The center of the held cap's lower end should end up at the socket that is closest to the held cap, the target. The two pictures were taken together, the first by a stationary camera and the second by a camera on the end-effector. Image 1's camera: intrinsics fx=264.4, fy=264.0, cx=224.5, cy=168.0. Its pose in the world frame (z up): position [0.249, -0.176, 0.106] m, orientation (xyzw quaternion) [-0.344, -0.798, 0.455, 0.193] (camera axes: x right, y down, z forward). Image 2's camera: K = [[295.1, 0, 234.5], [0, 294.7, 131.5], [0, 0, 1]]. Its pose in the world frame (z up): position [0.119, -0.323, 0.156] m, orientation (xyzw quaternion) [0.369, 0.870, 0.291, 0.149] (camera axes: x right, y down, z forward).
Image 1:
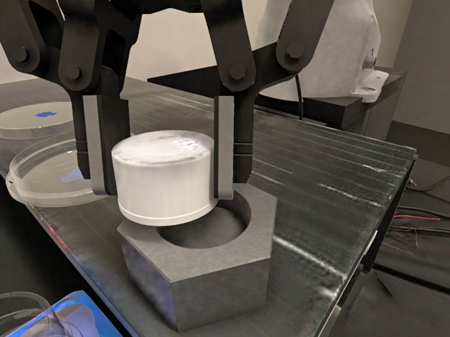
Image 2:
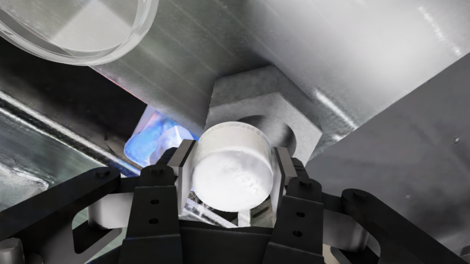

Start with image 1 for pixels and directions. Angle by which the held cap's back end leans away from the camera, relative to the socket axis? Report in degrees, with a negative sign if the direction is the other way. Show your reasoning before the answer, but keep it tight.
If it were straight, the held cap would be seen about 54° from end-on
It's seen about 60° from end-on
Its back end leans 60 - 54 = 6° further from the camera, so its leading end points nearer to the camera
Answer: 6
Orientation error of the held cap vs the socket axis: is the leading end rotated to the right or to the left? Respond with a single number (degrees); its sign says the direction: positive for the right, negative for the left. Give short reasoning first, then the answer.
Leading end at (170, 196)
20 mm back along its center line: (166, 152)
If it were straight, that would be at (165, 154)
The difference has a component of 1.4 px to the right
At about 2.66 px/mm, that's 1.4 / 2.66 = 0.5 mm
Its back end leans asin(0.5 / 20) = 1° that way, so its leading end points to the left
Answer: -1
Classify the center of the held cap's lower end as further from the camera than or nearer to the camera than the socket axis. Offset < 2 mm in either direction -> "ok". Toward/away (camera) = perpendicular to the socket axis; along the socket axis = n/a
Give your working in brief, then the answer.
Image 1: leading end at (170, 196), socket at (202, 211)
Image 2: leading end at (234, 154), socket at (258, 146)
Let g be the gap along the axis, d the offset away from image 1's camera, and s the offset to the right in image 1
s ≈ -12.8 mm
In image 1 it looks 7.1 mm out along the axis: 0.77 g + 0.64 d + 0.05 s = 7.1
In image 2 it looks 4.1 mm out along the axis: 0.65 g - 0.75 d - 0.09 s = 4.1
Solving: g = 7.7 mm, d = 2.8 mm
Answer: Further
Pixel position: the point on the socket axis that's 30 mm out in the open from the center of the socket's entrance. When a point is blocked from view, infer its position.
(199, 149)
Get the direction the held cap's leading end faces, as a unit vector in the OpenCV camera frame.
[0.00, 0.91, 0.42]
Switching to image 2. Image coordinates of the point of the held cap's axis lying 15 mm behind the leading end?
(232, 172)
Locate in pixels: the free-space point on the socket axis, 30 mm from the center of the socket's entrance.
(259, 187)
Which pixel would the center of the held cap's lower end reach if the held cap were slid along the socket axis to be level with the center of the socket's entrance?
(234, 144)
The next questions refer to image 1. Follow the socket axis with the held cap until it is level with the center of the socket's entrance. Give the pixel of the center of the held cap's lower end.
(172, 210)
